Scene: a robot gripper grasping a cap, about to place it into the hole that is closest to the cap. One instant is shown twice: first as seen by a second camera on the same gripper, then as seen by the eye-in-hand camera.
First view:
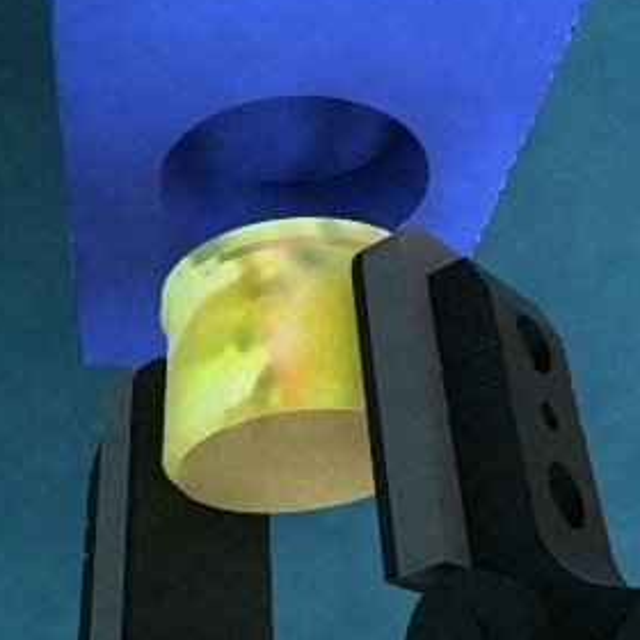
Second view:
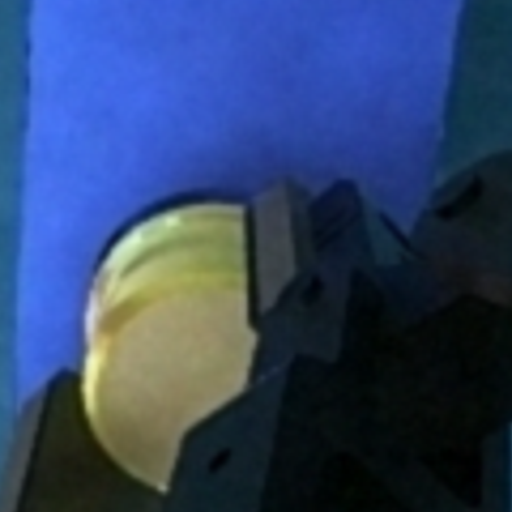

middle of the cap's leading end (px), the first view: (296, 293)
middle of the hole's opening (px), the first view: (295, 186)
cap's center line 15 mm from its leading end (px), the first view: (303, 402)
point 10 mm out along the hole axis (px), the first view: (298, 250)
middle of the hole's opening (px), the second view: (210, 303)
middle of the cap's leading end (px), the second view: (212, 319)
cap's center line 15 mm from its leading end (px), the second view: (210, 369)
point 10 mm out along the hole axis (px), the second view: (210, 332)
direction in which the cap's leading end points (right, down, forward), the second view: [0.01, -0.45, 0.89]
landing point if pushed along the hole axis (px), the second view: (212, 279)
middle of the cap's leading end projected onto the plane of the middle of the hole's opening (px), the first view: (292, 203)
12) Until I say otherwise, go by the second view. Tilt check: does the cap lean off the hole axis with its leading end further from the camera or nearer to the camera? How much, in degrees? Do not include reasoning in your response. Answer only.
0°
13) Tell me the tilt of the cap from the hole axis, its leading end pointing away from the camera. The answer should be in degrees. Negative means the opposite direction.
0
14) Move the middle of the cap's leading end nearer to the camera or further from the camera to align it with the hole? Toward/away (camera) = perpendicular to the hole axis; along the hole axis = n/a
further
